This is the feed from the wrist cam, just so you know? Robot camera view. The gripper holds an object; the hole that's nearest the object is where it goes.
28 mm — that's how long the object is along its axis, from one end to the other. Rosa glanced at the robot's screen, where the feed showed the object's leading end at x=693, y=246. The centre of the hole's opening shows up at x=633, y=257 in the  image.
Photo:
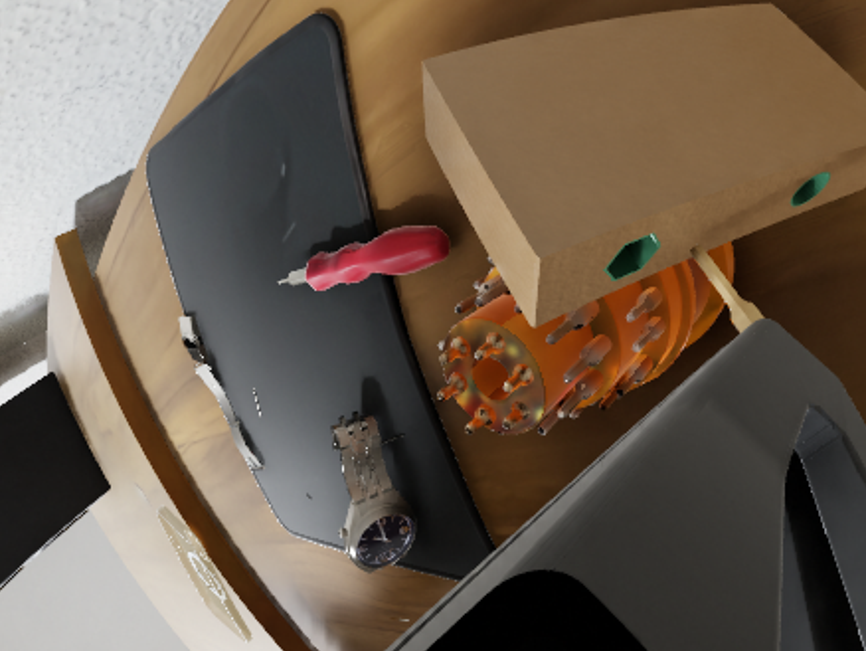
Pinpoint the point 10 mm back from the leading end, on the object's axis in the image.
x=737, y=306

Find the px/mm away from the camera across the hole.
3.5

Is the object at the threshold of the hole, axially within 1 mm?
Yes

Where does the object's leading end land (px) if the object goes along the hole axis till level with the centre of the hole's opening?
x=690, y=243

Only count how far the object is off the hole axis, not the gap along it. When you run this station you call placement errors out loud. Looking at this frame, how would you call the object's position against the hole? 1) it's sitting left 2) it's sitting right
2

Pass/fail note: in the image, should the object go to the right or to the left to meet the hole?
To the left

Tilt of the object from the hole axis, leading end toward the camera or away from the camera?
Toward

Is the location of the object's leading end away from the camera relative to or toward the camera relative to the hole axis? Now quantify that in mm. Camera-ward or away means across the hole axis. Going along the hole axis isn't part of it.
7.2 mm away
